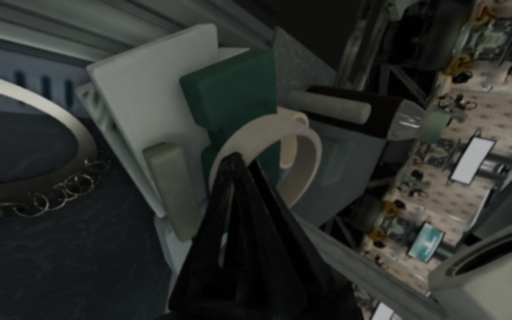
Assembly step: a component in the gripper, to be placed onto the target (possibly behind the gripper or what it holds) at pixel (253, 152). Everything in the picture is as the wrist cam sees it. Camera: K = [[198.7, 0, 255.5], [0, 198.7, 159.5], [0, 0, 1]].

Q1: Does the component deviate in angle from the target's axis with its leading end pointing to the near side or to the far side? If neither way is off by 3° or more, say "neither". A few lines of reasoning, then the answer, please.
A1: Leading end at (261, 167)
20 mm back along its center line: (277, 182)
If it were straight, that would be at (281, 178)
The difference has a component of 1.0 px to the near side
At about 0.64 px/mm, that's 1.0 / 0.64 = 1.6 mm
Its tail end leans asin(1.6 / 20) = 5° that way, so its leading end points to the far side
So: Far side
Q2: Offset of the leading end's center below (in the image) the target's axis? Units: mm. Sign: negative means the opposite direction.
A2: 8.8
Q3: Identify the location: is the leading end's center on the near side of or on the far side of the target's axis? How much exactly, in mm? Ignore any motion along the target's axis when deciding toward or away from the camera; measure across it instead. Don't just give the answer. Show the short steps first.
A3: Leading end at (261, 167), target at (253, 152)
Gap along the axis ≈ 29.7 mm
Pushed straight on, it lands at (236, 154)
Its miss has a component of 13.6 px to the near side
Scale that way ≈ 0.69 px/mm
Offset = 13.6 / 0.69 = 19.7 mm
So: Near side, 19.7 mm
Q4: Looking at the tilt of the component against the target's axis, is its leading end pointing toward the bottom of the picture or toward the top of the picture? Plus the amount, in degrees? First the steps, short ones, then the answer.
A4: Leading end at (261, 167)
20 mm back along its center line: (277, 182)
If it were straight, that would be at (281, 178)
The difference has a component of 5.4 px toward the bottom of the picture
At about 1.35 px/mm, that's 5.4 / 1.35 = 4.0 mm
Its tail end leans asin(4.0 / 20) = 12° that way, so its leading end points toward the top of the picture
So: Up, 12°
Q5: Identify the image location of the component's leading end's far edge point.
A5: (287, 180)
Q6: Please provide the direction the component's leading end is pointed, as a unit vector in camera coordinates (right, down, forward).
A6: [-0.57, -0.51, 0.64]
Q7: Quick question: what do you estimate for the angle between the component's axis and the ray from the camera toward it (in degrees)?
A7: 53°
